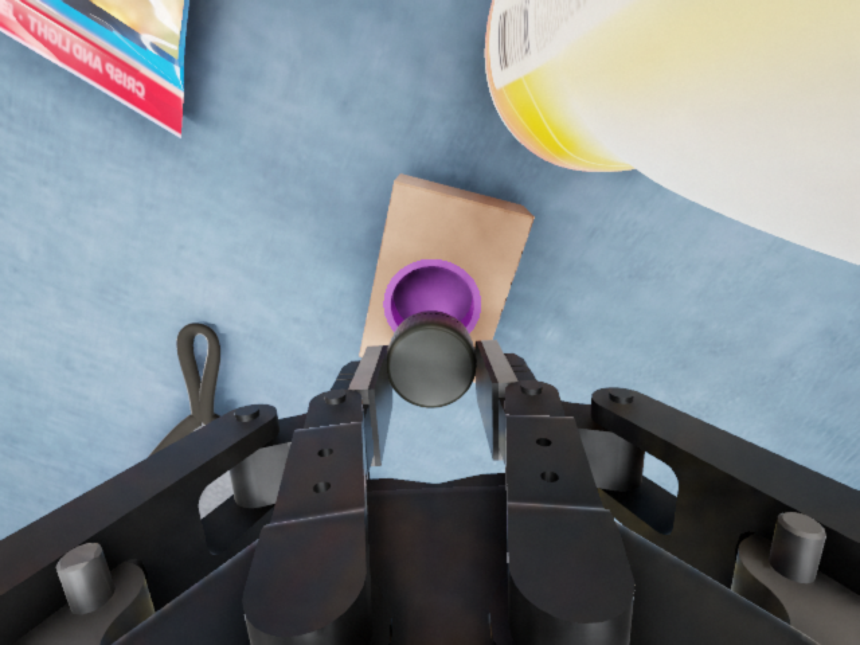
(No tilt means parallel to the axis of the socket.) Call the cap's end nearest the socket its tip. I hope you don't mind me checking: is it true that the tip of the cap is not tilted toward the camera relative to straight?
Yes
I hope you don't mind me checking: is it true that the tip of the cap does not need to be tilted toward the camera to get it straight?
No
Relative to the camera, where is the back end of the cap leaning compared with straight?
Toward the camera
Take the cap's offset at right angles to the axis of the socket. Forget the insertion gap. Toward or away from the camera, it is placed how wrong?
Too far away from the camera
